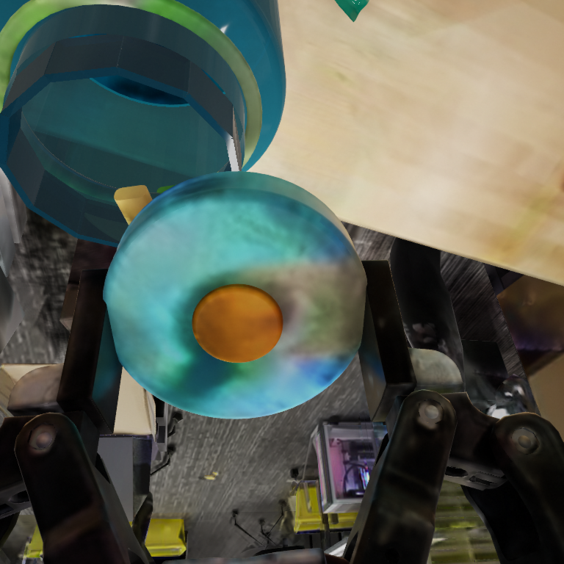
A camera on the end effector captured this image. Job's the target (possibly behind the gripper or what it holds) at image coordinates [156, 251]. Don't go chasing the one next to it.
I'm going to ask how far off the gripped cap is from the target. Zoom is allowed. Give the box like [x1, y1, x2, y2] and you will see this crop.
[40, 160, 380, 500]
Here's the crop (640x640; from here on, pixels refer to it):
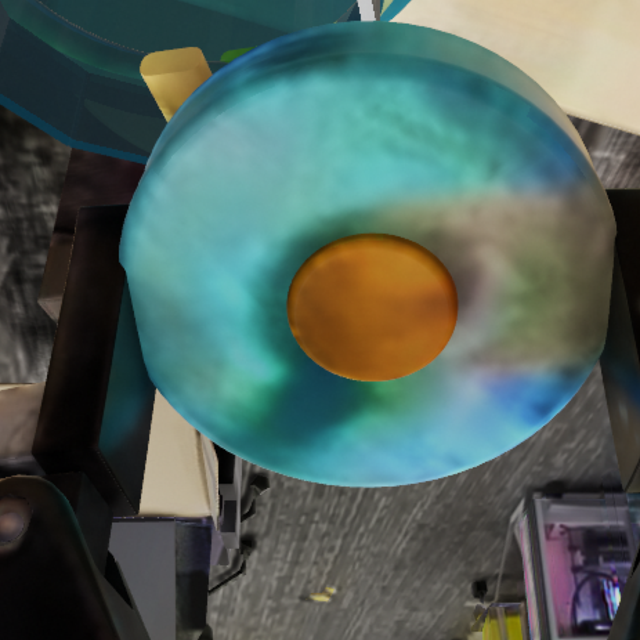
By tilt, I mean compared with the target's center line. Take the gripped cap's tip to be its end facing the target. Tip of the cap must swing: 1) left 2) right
1
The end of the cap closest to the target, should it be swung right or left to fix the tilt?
It should be swung left.
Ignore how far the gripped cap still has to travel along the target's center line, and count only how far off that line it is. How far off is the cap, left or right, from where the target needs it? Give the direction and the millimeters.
24.2 mm right
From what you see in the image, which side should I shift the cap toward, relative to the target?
The left
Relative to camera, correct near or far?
Far
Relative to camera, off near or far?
Near
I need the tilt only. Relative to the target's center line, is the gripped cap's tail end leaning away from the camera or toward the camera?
toward
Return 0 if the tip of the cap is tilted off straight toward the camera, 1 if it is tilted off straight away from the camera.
1
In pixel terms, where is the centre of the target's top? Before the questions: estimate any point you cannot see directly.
[219, 172]
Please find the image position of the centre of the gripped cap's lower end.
[374, 244]
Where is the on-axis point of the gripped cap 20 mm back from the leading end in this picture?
[375, 315]
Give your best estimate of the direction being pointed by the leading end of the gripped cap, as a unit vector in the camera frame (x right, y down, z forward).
[-0.08, -0.45, 0.89]
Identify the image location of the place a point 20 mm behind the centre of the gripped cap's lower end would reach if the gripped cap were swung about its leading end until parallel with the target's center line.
[375, 361]
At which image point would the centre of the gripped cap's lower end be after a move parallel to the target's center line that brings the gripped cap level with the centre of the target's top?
[372, 162]
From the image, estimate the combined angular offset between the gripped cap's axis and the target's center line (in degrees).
26°
